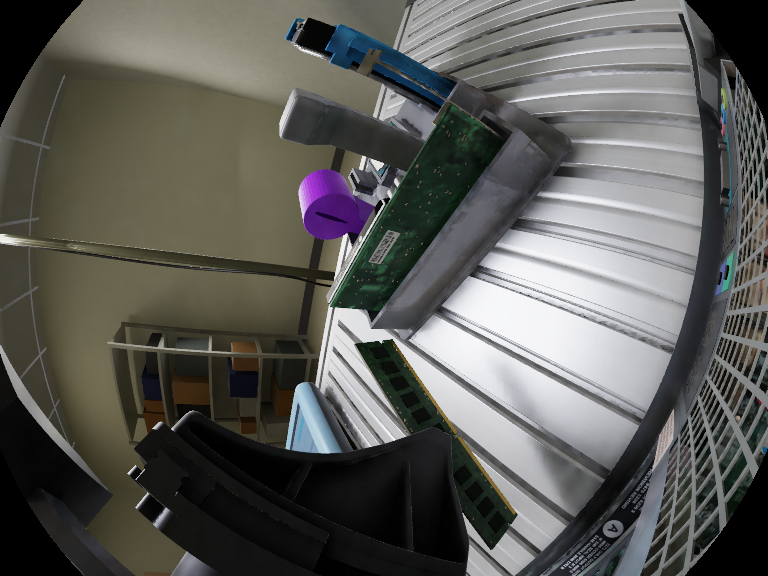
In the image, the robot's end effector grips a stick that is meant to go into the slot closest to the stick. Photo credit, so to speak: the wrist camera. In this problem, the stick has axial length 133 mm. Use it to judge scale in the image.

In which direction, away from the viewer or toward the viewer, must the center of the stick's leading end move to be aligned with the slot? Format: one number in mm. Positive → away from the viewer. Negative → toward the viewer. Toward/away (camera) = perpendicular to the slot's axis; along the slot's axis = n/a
0
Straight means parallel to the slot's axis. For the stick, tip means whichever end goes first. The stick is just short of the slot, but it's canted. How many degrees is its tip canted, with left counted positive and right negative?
+12°
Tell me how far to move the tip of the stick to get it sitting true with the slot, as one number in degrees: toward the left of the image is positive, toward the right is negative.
-12°
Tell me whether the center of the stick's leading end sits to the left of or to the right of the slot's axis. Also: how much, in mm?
1 mm right
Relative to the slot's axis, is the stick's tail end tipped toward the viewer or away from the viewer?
away
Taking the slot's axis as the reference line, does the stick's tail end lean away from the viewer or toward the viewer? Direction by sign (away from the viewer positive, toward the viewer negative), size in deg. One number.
2
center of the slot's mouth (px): [331, 217]
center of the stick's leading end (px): [374, 341]
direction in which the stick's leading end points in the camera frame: [-0.50, -0.68, 0.54]
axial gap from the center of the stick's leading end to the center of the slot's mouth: 127 mm
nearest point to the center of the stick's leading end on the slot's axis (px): [372, 342]
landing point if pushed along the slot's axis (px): [332, 217]
